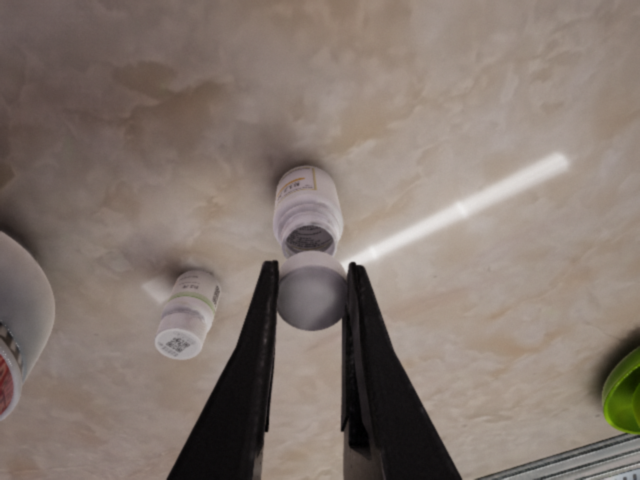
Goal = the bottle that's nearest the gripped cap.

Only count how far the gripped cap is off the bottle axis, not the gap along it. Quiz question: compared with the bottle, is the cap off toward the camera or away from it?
Away from it
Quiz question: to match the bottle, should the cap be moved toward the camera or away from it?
Toward it
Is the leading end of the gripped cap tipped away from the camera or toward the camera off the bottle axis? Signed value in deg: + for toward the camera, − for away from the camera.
-10
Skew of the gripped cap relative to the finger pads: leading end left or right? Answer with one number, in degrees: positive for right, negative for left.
0
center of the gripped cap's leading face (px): (311, 283)
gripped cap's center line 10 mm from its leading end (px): (312, 296)
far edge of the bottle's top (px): (311, 269)
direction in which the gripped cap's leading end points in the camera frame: [-0.05, -0.37, 0.93]
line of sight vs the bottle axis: 33 degrees
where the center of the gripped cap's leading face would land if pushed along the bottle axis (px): (310, 257)
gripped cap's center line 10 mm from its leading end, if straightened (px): (312, 299)
